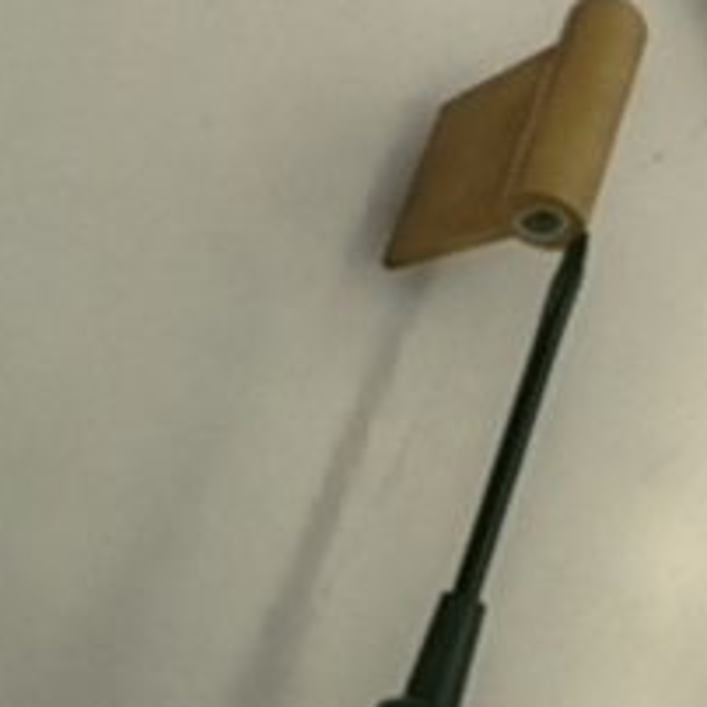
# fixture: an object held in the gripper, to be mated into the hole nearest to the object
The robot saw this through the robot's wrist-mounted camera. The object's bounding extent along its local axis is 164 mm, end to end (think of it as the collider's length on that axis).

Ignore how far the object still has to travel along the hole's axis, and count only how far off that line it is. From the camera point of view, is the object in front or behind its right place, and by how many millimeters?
In front, 2 mm
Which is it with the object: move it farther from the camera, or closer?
Move it farther from the camera, 2 mm.
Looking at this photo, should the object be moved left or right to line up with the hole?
It should be moved left.
